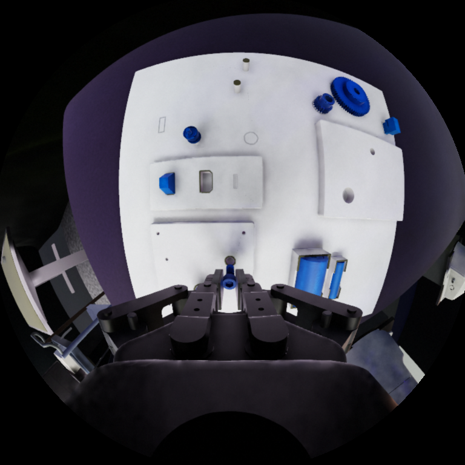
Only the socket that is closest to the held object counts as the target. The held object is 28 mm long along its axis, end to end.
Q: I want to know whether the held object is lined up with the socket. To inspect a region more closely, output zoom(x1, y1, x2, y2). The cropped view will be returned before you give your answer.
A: zoom(180, 200, 280, 300)
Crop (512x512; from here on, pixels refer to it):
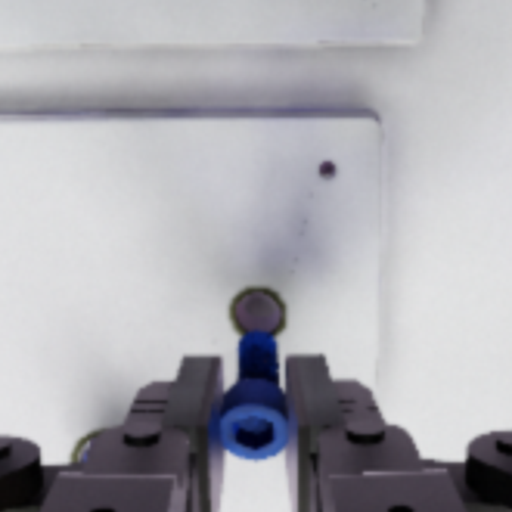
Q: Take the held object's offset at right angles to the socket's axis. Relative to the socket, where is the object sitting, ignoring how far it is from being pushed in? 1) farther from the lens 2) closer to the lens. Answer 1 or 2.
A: 1
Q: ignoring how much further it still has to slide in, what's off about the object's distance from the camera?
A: it's too far
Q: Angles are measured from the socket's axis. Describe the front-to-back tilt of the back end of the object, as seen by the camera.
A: Leaning away from the camera
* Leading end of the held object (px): (257, 345)
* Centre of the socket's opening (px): (258, 314)
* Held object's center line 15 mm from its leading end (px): (256, 389)
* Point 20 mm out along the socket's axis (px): (254, 356)
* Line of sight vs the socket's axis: 22°
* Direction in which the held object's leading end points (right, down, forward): [0.01, -0.34, 0.94]
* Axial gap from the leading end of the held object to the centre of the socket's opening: 4 mm
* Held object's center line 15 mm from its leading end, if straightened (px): (254, 379)
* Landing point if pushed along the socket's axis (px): (258, 338)
